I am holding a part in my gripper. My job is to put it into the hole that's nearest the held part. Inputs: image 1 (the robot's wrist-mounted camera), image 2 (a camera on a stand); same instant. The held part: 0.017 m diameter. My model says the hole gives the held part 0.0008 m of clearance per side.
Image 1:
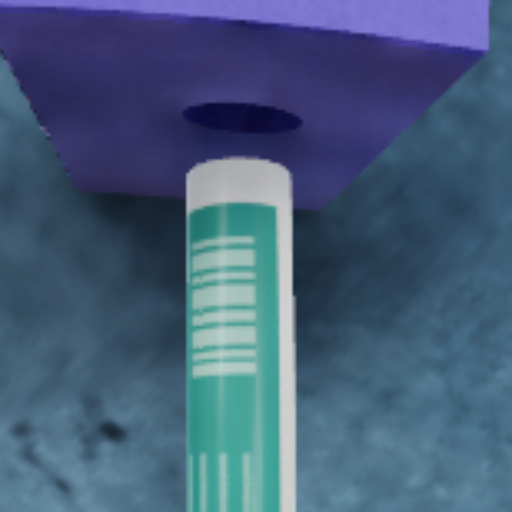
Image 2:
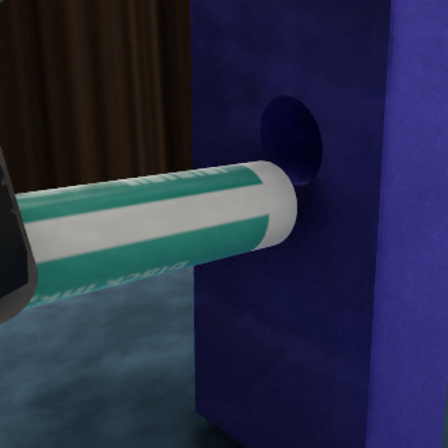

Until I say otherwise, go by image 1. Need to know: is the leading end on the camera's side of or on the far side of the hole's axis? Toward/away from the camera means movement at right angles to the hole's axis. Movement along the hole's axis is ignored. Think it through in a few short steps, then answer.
Image 1: leading end at (238, 174), hole at (242, 118)
Image 2: leading end at (266, 203), hole at (290, 140)
Let g be the gap along the axis, d the offset away from image 1's camera, and s the offset to the right in image 1
s ≈ 0.1 mm
In image 1 it looks 9.3 mm out along the axis: 0.97 g + 0.25 d = 9.3
In image 2 it looks 10.7 mm across the axis (down is positive): 0.93 d + 0.37 s = 10.7
Solving: g = 6.6 mm, d = 11.5 mm
=> Far side

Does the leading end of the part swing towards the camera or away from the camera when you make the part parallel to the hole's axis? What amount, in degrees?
9 degrees towards

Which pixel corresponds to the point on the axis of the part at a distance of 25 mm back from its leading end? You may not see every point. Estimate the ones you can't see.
(239, 324)

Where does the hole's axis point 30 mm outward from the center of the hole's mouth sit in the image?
(227, 312)

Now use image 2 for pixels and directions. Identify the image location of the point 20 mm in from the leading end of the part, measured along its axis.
(187, 218)

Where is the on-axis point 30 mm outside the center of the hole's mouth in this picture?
(161, 175)

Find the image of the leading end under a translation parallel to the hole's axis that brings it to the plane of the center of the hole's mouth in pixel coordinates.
(291, 194)

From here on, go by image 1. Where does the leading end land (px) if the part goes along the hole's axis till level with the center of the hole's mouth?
(241, 135)

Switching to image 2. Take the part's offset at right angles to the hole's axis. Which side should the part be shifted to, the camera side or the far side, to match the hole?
The camera side, 4.6 mm.

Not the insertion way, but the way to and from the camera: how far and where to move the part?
4.6 mm closer to the camera

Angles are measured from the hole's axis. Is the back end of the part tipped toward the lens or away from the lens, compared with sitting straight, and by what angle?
Toward the lens, 8°

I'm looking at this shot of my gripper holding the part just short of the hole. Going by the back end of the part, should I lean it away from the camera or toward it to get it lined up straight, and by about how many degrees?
Away from the camera, 8°
